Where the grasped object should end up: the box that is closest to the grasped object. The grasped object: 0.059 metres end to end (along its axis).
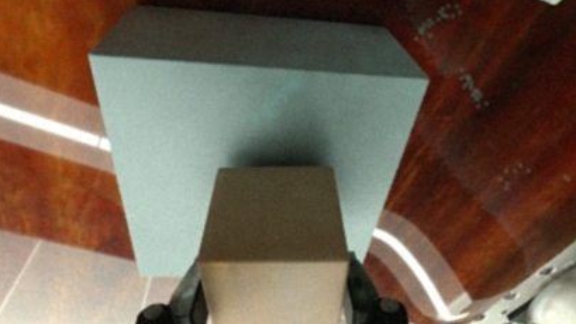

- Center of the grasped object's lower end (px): (276, 208)
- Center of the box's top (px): (258, 196)
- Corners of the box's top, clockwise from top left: (85, 53), (431, 77), (358, 278), (139, 277)
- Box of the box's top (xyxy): [85, 53, 431, 278]
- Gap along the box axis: 8.2 mm
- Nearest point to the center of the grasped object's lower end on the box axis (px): (258, 206)
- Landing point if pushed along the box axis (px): (276, 198)
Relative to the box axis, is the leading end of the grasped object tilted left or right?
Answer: Right
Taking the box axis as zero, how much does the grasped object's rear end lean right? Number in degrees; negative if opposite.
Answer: -4
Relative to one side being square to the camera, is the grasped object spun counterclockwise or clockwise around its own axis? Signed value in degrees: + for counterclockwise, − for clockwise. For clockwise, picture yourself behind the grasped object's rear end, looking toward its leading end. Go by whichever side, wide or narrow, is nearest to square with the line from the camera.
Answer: 2
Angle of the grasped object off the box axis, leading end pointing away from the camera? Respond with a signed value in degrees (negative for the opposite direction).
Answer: 1
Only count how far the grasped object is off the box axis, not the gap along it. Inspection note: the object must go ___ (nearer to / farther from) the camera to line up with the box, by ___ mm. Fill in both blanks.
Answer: Nearer to, 2.4 mm
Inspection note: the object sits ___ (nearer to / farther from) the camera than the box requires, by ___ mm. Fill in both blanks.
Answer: Farther from, 2.4 mm
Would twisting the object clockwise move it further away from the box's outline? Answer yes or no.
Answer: No
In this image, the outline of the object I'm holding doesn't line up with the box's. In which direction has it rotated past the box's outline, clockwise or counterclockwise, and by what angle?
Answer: Counterclockwise, 6°.
